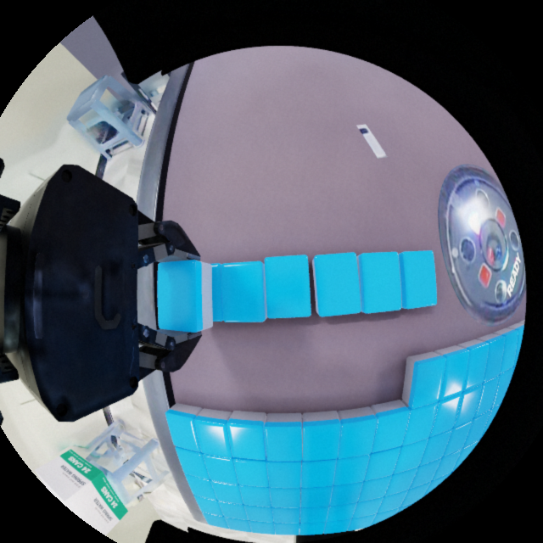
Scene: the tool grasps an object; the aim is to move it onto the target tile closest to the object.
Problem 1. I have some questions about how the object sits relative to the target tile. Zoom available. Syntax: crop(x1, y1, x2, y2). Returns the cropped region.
crop(140, 240, 260, 360)
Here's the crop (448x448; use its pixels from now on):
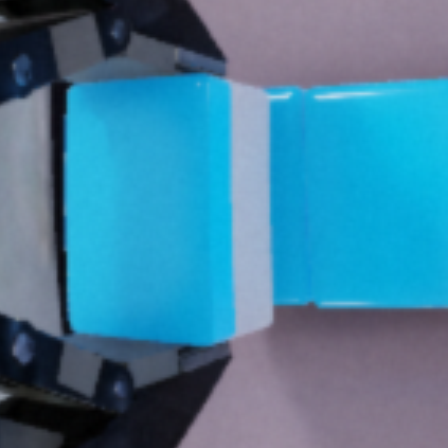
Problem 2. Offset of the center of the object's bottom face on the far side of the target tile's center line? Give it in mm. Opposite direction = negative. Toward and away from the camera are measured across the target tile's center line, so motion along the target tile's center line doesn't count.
2.0
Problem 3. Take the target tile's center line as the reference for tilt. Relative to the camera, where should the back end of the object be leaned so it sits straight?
Toward the camera
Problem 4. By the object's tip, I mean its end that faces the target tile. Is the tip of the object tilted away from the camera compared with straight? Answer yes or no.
no
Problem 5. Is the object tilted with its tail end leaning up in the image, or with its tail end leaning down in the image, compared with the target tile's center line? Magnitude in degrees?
Up, 1 degree
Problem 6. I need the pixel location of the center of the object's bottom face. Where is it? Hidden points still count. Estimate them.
[200, 208]
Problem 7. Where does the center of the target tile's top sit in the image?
[232, 197]
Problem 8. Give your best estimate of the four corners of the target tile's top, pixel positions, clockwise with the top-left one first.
[165, 94], [301, 85], [308, 306], [171, 302]
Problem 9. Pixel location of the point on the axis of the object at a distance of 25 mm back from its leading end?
[135, 209]
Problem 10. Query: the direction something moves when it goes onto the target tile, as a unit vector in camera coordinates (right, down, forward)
[0.12, 0.08, 0.99]
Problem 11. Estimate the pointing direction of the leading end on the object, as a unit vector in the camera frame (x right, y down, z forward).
[0.19, 0.09, 0.98]
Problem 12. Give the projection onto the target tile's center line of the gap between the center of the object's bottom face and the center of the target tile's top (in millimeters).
12.7 mm
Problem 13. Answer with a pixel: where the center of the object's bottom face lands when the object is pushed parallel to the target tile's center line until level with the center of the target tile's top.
[225, 206]
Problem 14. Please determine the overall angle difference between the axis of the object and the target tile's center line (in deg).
5 degrees
